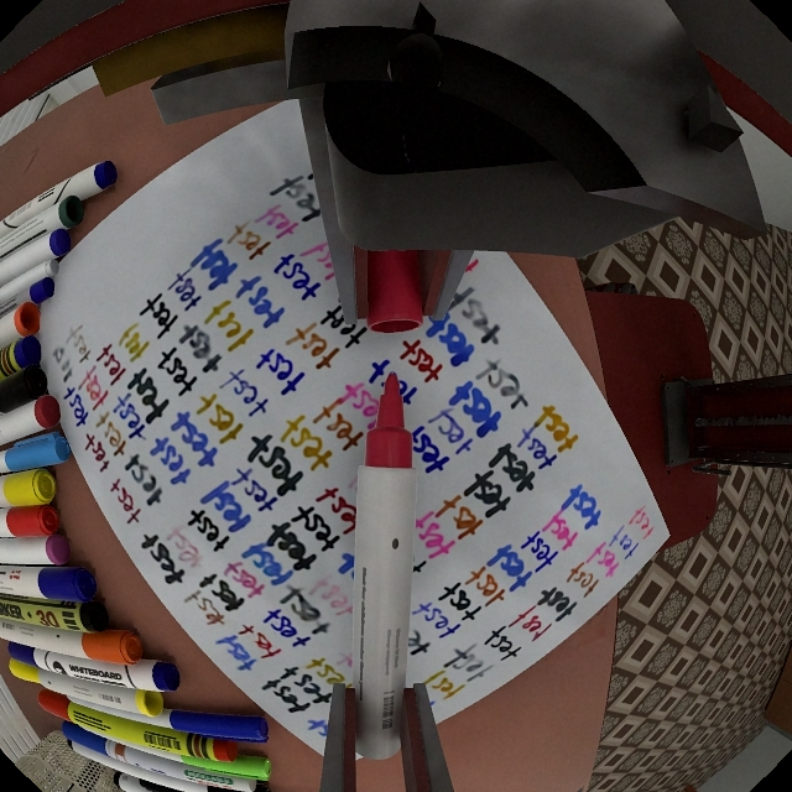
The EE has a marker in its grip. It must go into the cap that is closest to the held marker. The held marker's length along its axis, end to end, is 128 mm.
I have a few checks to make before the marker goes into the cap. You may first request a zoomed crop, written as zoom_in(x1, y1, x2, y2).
zoom_in(280, 280, 490, 490)
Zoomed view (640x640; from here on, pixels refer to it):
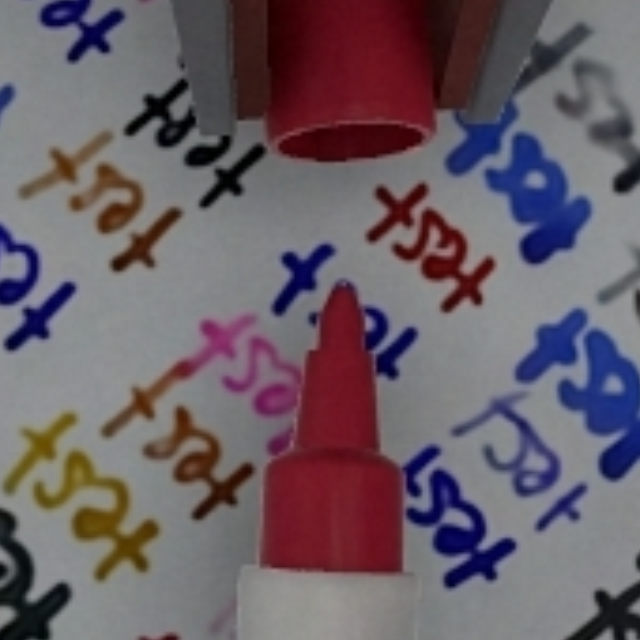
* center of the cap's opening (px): (351,142)
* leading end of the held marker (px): (343,283)
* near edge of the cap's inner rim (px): (350,123)
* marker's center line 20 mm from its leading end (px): (333,495)
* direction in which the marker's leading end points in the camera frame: [0.05, -0.99, 0.16]
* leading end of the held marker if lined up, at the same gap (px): (361,279)
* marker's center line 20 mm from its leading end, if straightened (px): (359,495)
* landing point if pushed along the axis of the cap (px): (333,147)

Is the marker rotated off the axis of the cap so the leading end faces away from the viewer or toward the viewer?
away

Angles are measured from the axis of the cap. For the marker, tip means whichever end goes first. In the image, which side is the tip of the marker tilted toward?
Right
